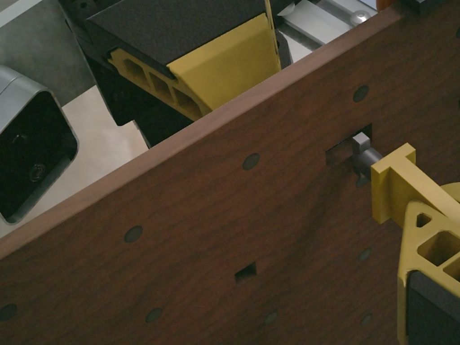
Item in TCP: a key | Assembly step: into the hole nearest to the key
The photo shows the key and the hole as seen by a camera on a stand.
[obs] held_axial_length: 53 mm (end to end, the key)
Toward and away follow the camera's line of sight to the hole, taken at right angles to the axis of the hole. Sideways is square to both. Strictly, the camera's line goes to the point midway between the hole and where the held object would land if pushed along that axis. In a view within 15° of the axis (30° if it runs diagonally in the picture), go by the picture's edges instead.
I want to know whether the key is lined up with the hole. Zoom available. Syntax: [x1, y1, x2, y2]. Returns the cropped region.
[290, 80, 430, 220]
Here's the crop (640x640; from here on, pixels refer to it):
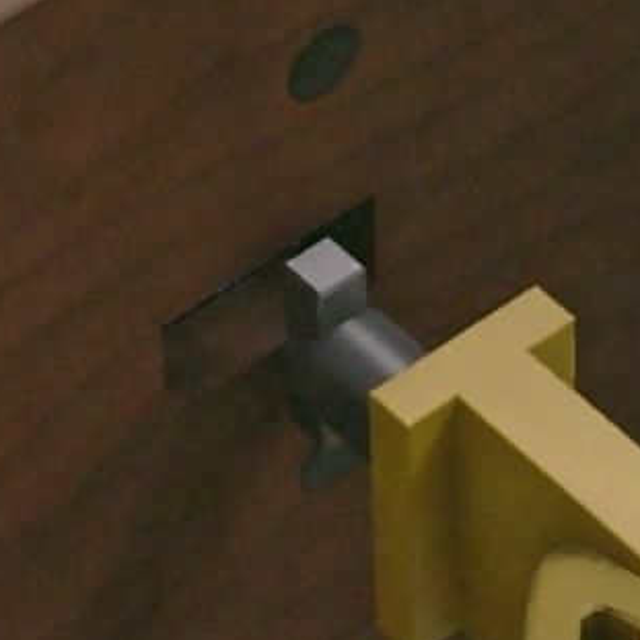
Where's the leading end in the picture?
[308, 328]
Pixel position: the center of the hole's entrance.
[269, 304]
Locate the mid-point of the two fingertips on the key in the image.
[603, 591]
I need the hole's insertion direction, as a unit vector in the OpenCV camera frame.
[-0.58, -0.59, 0.56]
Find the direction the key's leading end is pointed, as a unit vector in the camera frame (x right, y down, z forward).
[-0.58, -0.58, 0.57]
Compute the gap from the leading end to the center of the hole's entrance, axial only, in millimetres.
1.8
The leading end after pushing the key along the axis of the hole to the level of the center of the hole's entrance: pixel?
[291, 312]
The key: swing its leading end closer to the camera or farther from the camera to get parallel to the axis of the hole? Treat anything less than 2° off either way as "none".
none
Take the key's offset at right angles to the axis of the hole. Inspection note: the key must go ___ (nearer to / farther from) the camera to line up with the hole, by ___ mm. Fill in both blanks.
Nearer to, 2.7 mm
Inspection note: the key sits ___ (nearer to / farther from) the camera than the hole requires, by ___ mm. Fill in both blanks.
Farther from, 2.7 mm
